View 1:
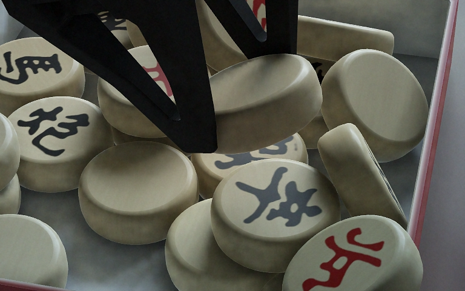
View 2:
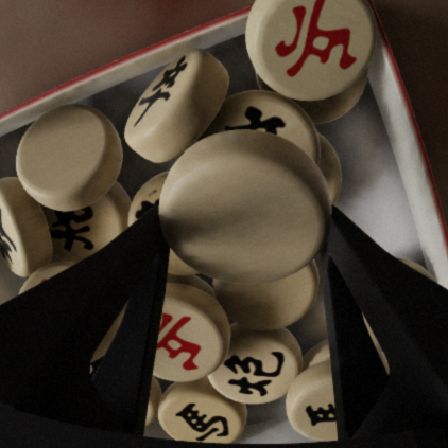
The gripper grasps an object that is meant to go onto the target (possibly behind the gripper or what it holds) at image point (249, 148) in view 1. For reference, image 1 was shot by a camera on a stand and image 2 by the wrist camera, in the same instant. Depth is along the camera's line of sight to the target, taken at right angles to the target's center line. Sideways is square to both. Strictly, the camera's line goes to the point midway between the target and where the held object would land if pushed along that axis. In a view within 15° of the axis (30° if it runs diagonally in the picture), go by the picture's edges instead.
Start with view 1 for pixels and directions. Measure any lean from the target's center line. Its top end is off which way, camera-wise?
Away from the camera.
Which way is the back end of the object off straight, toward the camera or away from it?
Away from the camera, by 16°.
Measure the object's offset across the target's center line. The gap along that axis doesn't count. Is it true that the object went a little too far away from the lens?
No
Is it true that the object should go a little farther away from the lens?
Yes
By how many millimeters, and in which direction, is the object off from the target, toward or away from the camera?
38.0 mm toward the camera
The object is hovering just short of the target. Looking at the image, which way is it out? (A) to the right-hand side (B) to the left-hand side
A
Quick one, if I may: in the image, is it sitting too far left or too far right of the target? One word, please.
right
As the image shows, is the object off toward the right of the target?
Yes
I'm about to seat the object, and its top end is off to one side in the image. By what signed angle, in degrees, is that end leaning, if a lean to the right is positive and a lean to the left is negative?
-18°
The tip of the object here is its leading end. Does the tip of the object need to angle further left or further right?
Further left
